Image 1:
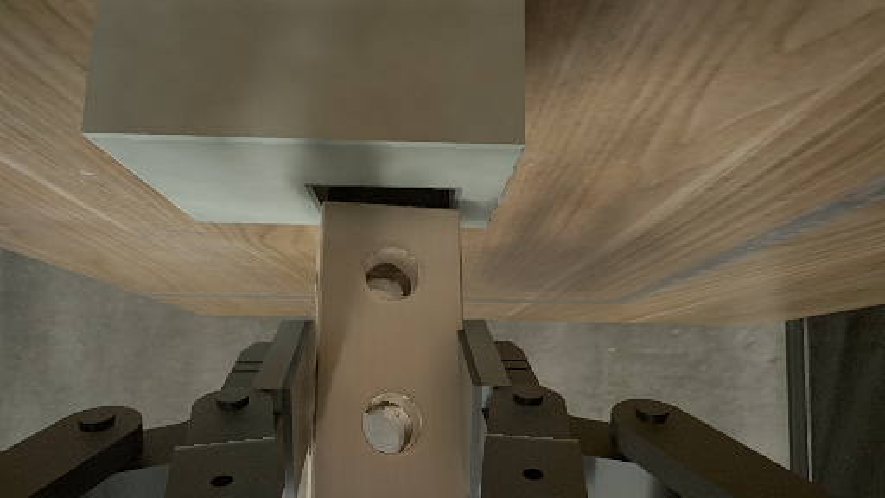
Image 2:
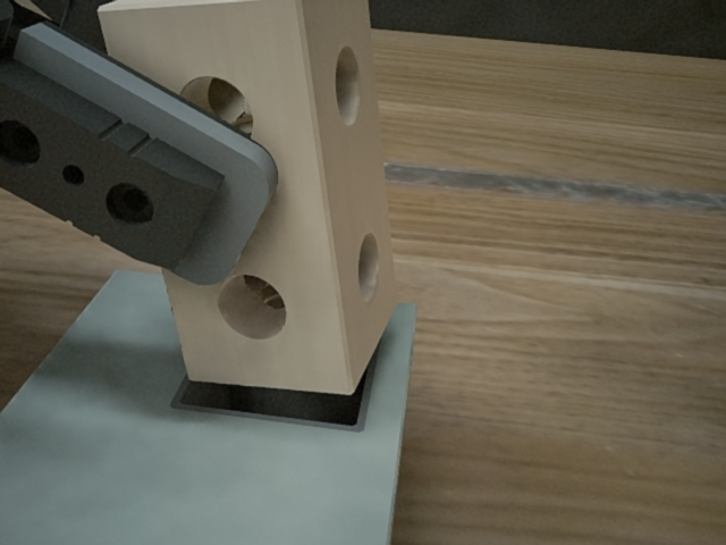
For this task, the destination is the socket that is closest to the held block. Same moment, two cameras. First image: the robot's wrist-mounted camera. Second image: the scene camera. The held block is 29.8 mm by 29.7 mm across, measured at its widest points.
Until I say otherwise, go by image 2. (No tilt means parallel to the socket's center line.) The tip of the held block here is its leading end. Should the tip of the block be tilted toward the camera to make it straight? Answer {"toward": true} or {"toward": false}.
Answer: {"toward": false}

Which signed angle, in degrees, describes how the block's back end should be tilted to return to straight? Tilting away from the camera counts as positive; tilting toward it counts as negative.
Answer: -4°
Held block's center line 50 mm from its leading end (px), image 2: [252, 62]
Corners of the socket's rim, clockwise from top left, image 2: [227, 308], [376, 326], [356, 426], [178, 403]

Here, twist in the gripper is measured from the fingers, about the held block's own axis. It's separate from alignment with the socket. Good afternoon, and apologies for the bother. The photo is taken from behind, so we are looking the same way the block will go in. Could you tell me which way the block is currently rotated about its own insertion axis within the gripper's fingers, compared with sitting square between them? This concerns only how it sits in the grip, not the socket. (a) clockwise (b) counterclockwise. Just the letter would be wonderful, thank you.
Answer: a

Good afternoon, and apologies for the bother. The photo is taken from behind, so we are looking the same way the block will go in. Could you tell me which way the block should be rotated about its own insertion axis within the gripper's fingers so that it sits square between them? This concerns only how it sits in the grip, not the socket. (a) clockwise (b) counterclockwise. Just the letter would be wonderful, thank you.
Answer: b

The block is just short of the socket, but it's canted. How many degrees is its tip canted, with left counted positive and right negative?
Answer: -9°

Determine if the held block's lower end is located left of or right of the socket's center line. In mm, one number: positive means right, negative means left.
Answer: 2.4

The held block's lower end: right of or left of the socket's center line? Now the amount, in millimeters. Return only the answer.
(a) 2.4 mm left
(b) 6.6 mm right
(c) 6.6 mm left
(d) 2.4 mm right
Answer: d
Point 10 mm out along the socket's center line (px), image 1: [384, 247]
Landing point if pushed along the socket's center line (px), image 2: [298, 364]
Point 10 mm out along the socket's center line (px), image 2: [286, 316]
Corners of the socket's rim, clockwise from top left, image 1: [310, 185], [455, 189], [448, 221], [327, 218]
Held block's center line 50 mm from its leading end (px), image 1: [382, 452]
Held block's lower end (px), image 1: [384, 229]

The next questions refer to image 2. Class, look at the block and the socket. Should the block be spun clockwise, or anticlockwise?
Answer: anticlockwise
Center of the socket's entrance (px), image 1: [386, 205]
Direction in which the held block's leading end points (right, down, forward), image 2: [0.10, 0.89, 0.45]
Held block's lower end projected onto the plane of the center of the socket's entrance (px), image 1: [384, 207]
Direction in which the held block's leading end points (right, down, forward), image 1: [-0.02, -0.94, 0.35]
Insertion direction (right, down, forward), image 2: [-0.06, 0.86, 0.50]

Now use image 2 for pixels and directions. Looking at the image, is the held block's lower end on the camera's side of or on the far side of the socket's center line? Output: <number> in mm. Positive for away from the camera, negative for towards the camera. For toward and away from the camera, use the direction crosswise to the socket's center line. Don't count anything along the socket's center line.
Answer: -0.9

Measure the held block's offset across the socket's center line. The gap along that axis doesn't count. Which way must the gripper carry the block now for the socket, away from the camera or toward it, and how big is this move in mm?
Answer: Away from the camera, 0.9 mm.
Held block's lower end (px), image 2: [299, 341]
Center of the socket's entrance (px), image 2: [285, 361]

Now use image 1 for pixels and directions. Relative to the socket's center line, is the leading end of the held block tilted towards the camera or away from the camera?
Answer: Away
